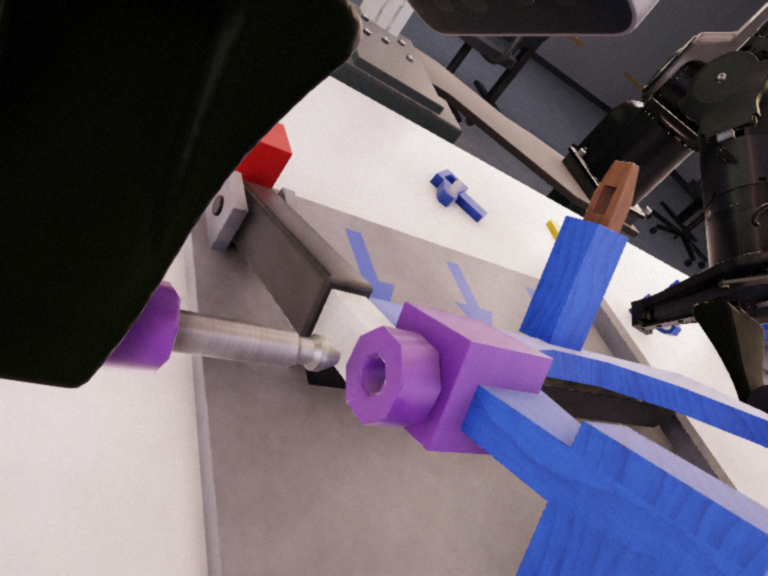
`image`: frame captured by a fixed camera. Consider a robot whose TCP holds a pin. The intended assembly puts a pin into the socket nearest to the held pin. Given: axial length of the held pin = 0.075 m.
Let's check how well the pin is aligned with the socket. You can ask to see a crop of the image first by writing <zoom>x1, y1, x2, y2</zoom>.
<zoom>210, 220, 430, 440</zoom>
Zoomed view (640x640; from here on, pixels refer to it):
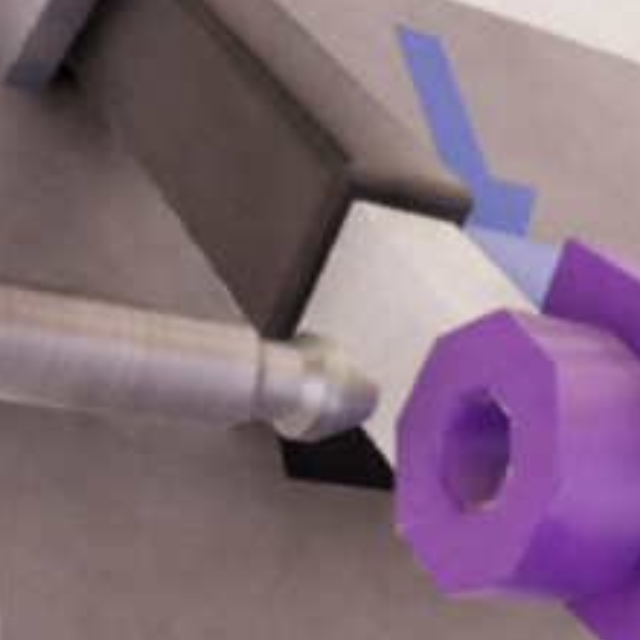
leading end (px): (367, 395)
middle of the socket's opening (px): (472, 449)
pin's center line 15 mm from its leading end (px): (190, 367)
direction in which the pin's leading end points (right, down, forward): [0.79, 0.20, 0.58]
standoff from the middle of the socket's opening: 11.8 mm
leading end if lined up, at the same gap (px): (348, 435)
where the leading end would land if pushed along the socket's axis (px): (490, 412)
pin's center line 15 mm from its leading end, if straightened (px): (190, 372)

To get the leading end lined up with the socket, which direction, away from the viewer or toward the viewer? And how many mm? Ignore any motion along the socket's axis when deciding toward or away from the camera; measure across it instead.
1.9 mm away
